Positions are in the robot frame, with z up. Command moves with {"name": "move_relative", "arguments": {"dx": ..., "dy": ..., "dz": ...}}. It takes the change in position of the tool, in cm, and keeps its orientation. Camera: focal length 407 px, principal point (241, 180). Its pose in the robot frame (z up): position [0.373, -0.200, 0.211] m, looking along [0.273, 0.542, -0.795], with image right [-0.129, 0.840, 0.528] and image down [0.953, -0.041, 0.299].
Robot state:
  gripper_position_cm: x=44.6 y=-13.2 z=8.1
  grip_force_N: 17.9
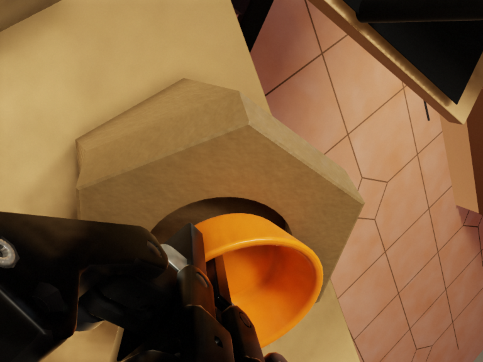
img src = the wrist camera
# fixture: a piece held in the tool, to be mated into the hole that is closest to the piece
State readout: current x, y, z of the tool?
x=44.6 y=-13.2 z=8.1

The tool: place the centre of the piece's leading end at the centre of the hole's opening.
{"name": "move_relative", "arguments": {"dx": 0.1, "dy": 0.3, "dz": -0.6}}
